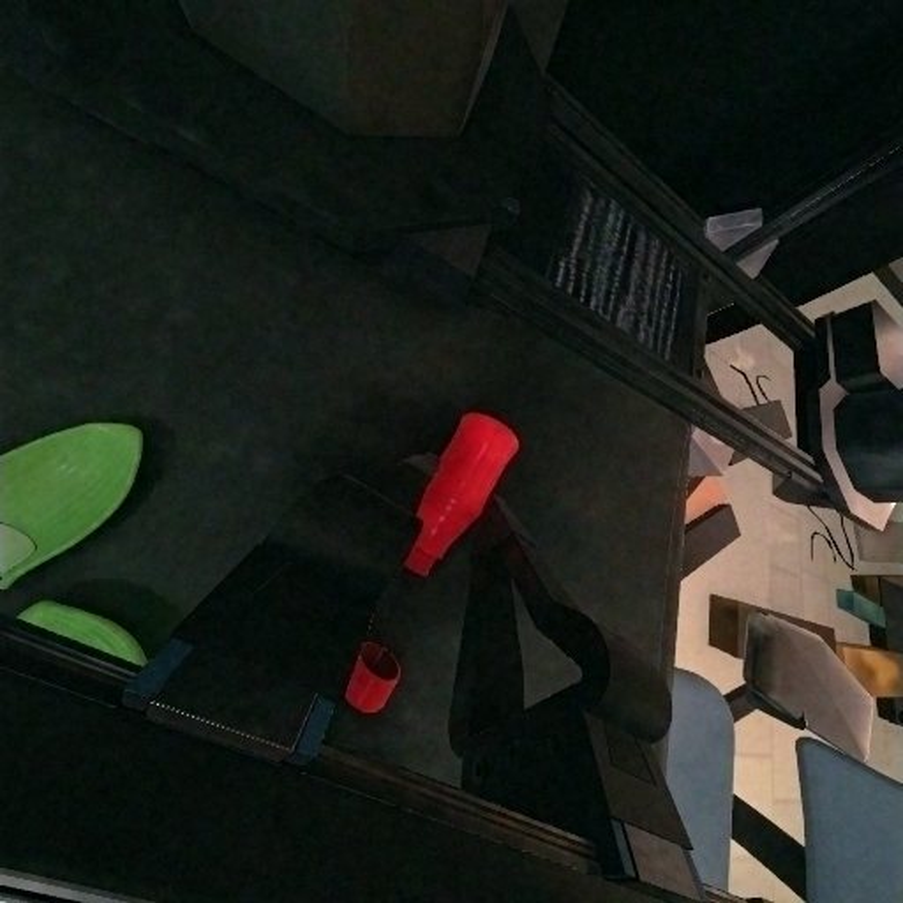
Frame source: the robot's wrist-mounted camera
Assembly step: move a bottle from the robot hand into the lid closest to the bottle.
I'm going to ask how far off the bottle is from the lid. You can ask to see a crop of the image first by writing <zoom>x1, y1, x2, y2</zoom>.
<zoom>250, 360, 600, 710</zoom>
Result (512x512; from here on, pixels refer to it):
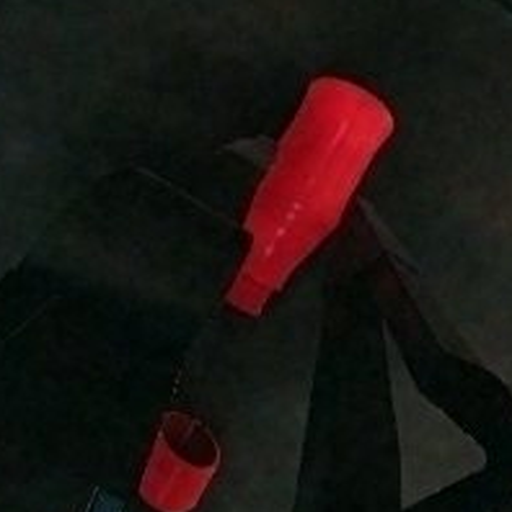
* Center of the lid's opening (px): (189, 438)
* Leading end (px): (236, 299)
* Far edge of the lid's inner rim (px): (197, 423)
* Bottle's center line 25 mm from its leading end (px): (280, 224)
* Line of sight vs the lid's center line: 62°
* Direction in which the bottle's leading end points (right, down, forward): [-0.52, 0.83, -0.20]

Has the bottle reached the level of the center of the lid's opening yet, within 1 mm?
No
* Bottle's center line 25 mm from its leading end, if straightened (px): (281, 225)
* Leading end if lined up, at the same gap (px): (263, 314)
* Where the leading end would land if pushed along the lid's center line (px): (158, 426)

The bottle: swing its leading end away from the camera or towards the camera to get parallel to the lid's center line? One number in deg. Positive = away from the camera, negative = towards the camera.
1

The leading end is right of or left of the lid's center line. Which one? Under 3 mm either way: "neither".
Left

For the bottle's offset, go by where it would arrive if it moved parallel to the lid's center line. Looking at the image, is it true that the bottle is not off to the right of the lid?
Yes

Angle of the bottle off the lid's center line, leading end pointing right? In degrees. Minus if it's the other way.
1
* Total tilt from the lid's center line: 1°
